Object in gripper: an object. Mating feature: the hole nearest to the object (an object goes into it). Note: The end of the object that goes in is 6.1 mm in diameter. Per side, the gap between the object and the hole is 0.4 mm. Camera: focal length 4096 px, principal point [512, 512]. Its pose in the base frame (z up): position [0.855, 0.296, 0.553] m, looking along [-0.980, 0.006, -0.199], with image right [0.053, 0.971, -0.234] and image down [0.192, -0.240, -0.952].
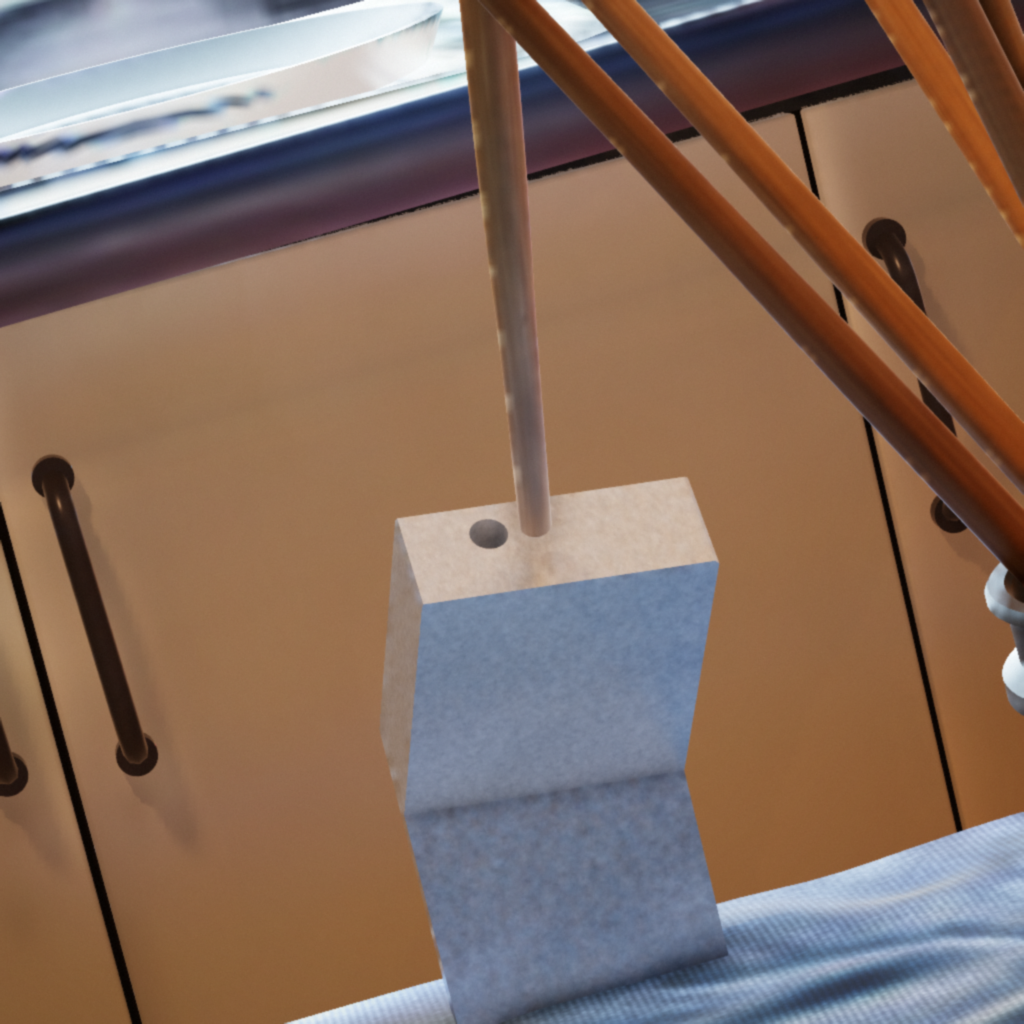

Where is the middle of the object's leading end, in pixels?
[535, 528]
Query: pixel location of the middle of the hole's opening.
[488, 533]
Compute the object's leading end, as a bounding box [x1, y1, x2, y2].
[519, 514, 551, 541]
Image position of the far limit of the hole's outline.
[490, 519]
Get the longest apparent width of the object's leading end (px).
33 px
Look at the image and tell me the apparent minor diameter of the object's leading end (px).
27 px
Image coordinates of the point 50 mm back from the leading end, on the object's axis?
[519, 357]
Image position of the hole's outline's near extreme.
[487, 548]
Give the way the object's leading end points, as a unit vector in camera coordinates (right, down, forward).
[0.06, 0.57, 0.82]
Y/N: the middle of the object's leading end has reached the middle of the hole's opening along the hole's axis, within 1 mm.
No
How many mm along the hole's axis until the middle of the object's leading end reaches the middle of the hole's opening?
4 mm
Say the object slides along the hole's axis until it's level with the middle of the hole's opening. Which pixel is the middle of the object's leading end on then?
[533, 544]
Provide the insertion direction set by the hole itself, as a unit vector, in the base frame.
[-0.62, -0.22, -0.75]
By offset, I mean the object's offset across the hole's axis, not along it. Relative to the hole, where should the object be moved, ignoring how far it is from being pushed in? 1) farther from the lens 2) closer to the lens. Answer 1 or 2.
1
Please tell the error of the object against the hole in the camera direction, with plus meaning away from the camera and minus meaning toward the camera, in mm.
-1 mm
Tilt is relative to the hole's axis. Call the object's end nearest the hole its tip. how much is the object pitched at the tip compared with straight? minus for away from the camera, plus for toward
-7°
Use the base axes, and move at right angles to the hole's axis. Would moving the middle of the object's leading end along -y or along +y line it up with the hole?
-y
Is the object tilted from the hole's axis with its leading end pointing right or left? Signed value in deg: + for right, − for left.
7
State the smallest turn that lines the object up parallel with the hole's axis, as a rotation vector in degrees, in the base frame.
[-6, -4, 6]
